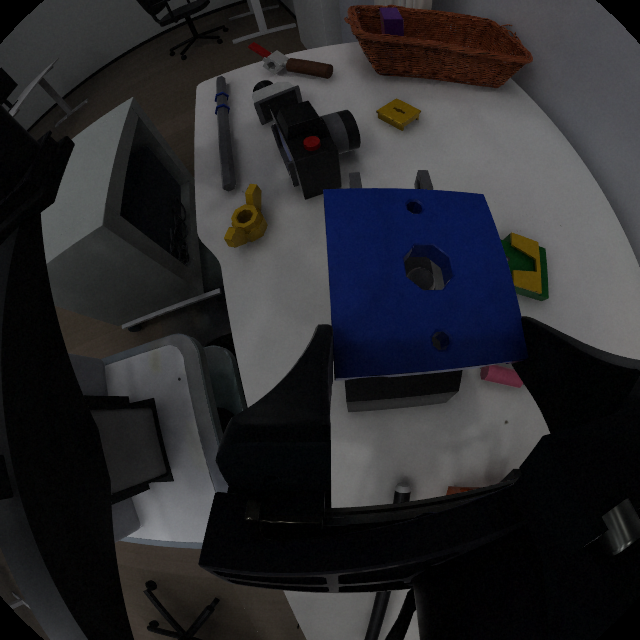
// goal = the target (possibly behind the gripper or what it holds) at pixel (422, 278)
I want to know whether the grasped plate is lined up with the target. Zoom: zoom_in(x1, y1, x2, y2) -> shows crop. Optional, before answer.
zoom_in(340, 120, 610, 390)
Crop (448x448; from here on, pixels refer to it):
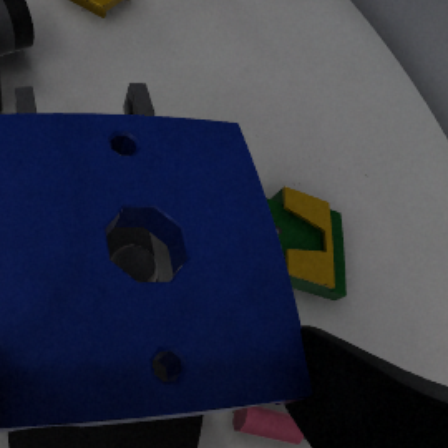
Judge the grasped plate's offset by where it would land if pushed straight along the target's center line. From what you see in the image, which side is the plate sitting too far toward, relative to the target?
The left
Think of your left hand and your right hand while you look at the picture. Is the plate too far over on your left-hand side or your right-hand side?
It's too far over on the left-hand side.
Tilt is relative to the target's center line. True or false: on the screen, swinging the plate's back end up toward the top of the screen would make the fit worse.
True
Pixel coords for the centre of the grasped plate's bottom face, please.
[134, 261]
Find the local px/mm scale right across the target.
3.1
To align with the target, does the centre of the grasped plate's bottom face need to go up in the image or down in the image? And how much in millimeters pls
Up, 3.6 mm
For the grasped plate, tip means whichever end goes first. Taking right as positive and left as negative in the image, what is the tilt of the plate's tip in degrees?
-4.4°
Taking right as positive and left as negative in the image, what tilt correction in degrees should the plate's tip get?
4.4°
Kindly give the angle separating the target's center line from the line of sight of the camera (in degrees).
24.5 degrees
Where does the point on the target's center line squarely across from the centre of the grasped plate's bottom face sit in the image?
[145, 250]
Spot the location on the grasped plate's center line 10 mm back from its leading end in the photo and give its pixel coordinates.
[145, 246]
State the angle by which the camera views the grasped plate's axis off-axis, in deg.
30.3 degrees
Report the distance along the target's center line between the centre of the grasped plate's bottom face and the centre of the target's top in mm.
11.2 mm
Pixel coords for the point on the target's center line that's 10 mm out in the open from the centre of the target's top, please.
[144, 251]
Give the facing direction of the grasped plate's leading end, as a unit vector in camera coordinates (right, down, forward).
[0.03, 0.28, 0.96]
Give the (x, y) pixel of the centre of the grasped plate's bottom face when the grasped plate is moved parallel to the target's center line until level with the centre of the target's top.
[127, 274]
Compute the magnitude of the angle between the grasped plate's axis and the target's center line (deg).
5.9 degrees
